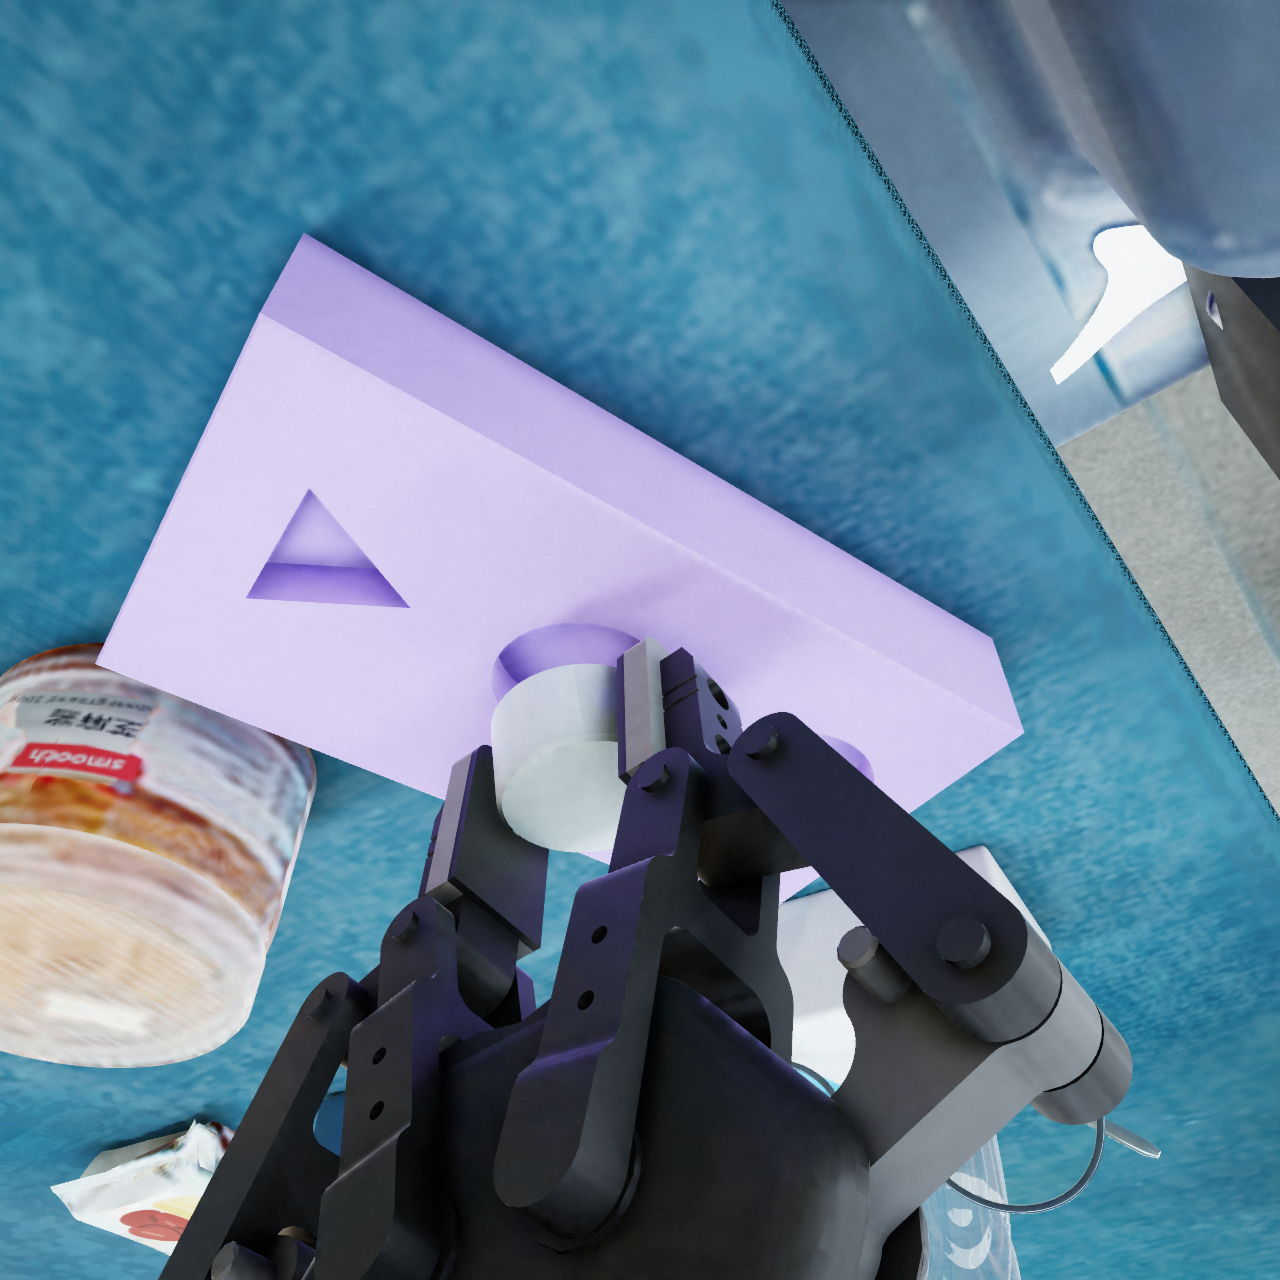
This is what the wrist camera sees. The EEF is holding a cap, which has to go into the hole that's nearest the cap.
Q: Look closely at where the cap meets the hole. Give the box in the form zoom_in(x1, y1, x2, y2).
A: zoom_in(380, 490, 740, 850)
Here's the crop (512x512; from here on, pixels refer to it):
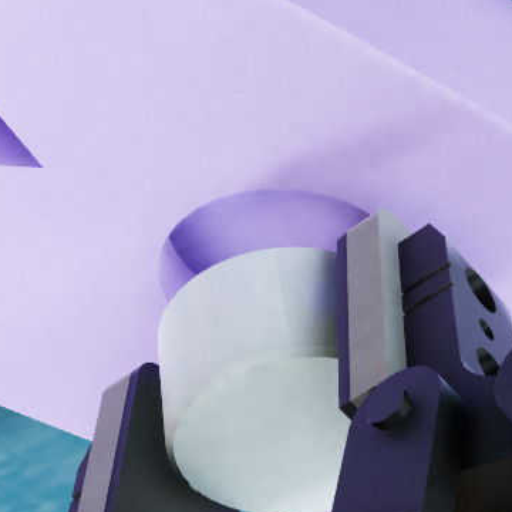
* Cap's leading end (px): [284, 335]
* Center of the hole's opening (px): [286, 280]
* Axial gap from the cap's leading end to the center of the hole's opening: 14.3 mm
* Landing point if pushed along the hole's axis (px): [288, 260]
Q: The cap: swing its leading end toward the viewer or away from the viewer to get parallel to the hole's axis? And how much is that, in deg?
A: 1 deg toward
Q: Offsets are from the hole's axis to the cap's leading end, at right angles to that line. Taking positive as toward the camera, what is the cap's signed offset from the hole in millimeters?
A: +4.1 mm
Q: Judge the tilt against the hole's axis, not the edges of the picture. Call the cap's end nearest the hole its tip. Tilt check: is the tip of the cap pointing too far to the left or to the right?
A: left
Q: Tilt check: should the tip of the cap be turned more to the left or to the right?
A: right
